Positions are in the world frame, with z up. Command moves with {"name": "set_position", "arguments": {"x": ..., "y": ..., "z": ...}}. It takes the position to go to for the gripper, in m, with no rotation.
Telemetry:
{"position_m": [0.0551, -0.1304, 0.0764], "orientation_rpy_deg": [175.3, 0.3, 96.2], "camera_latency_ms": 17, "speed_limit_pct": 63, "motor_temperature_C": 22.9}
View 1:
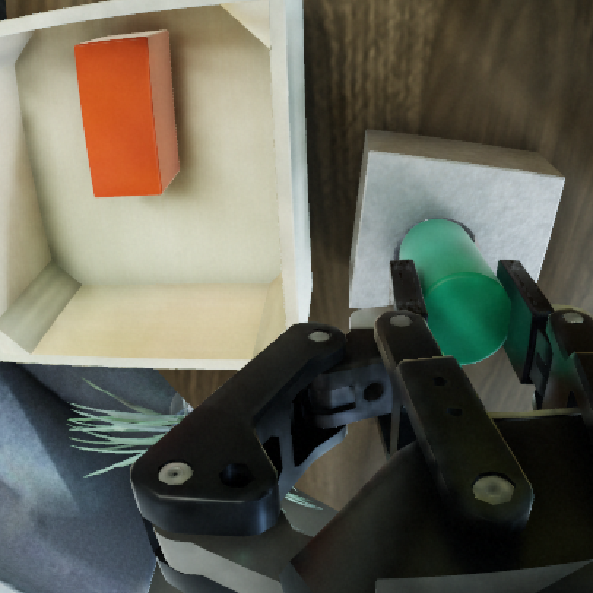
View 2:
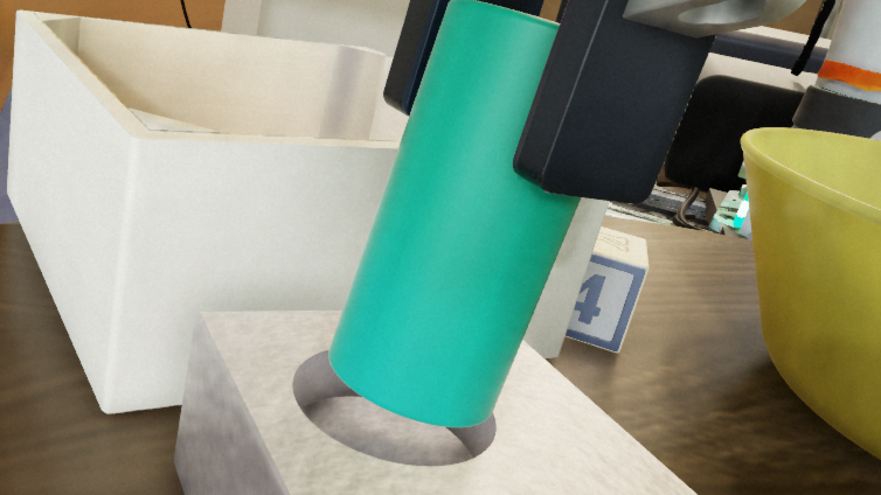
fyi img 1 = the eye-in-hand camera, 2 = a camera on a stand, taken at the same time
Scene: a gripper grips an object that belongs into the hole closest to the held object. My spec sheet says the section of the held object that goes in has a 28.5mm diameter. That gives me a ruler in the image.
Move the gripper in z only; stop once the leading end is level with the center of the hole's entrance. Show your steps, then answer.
Now at [0.0551, -0.1304, 0.0764]
Move by [0.0000, 0.0000, -0.0024]
x: 0.0551 + 0.0000 = 0.0551
y: -0.1304 + 0.0000 = -0.1304
z: 0.0764 - 0.0024 = 0.0740
So: {"name": "set_position", "arguments": {"x": 0.0551, "y": -0.1304, "z": 0.0740}}
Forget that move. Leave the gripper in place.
{"name": "set_position", "arguments": {"x": 0.0551, "y": -0.1304, "z": 0.0764}}
